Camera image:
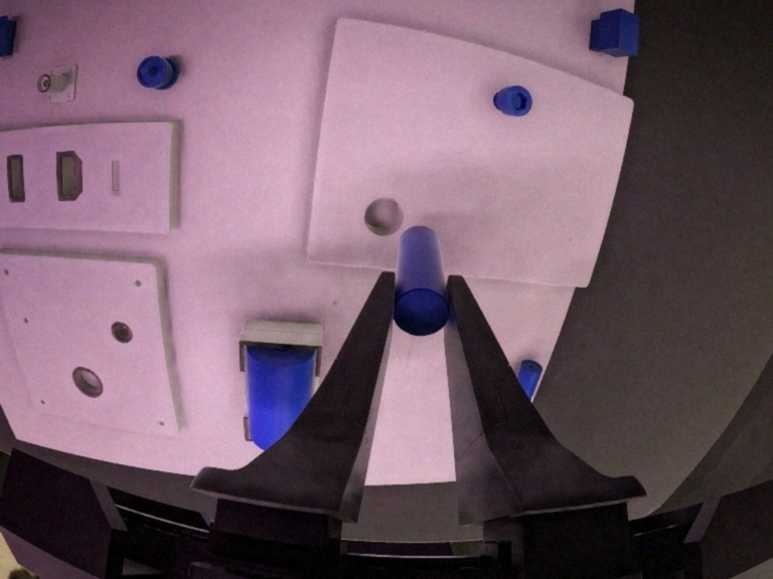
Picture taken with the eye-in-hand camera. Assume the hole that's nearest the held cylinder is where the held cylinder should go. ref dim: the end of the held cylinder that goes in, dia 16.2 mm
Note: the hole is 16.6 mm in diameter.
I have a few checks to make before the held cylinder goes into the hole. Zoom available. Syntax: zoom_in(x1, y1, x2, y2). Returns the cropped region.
zoom_in(340, 150, 520, 330)
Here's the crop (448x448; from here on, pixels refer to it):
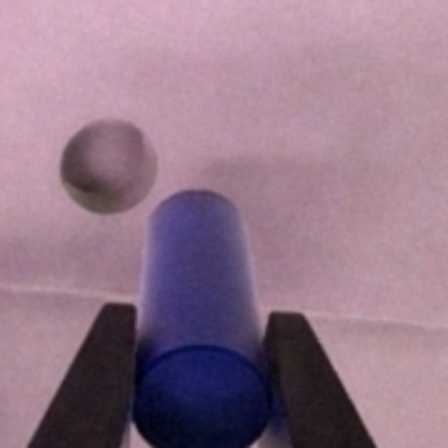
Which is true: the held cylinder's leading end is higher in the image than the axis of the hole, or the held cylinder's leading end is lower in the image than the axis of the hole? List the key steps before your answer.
Leading end at [196, 236], hole at [109, 167]
Gap along the axis ≈ 20.0 mm
Pushed straight in, it lands at [170, 201]
Its miss has a component of 36.4 px down in the image
Scale that way ≈ 5.54 px/mm
Offset = 36.4 / 5.54 = 6.6 mm
Final answer: lower
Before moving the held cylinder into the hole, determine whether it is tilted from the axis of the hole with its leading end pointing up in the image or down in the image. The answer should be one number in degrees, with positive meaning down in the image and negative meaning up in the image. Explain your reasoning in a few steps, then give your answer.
Leading end at [196, 236]
30 mm back along its center line: [197, 325]
If it were straight, that would be at [249, 307]
The difference has a component of 17.4 px down in the image
At about 7.11 px/mm, that's 17.4 / 7.11 = 2.4 mm
Its tail end leans asin(2.4 / 30) = 5° that way, so its leading end points up in the image
Final answer: -5
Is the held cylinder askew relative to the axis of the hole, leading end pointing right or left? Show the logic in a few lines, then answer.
Leading end at [196, 236]
30 mm back along its center line: [197, 325]
If it were straight, that would be at [249, 307]
The difference has a component of 49.2 px left
At about 7.44 px/mm, that's 49.2 / 7.44 = 6.6 mm
Its tail end leans asin(6.6 / 30) = 13° that way, so its leading end points right
Final answer: right
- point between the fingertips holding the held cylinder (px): [187, 330]
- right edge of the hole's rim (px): [158, 165]
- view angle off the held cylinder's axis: 23°
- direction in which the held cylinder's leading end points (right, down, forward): [0.07, -0.49, 0.87]
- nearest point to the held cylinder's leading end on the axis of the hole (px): [129, 198]
